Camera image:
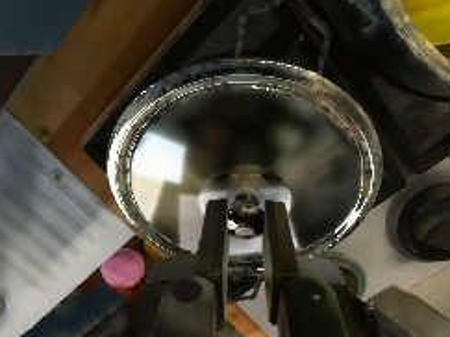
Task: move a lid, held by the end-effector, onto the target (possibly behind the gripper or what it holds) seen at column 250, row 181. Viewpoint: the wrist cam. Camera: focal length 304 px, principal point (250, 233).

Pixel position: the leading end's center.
(244, 195)

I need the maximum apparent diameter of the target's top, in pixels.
223 px

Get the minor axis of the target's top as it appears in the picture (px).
217 px

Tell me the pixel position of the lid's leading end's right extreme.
(363, 191)

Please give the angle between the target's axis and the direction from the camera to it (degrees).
14.8 degrees

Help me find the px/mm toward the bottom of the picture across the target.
2.1

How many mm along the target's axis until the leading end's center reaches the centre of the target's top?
Can't tell exactly when looking along the axis: roughly 21 to 36 mm. A side view would help.

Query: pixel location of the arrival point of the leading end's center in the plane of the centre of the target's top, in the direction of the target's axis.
(250, 180)

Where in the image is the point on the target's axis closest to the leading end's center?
(245, 196)

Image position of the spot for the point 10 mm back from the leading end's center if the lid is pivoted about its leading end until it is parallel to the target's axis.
(241, 203)

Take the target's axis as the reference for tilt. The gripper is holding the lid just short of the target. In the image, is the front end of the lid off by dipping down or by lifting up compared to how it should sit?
up

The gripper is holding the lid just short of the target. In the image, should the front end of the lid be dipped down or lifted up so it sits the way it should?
down

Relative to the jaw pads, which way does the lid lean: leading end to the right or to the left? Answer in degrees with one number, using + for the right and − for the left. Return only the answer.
0.6

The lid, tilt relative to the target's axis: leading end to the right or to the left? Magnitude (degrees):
Left, 5.3 degrees
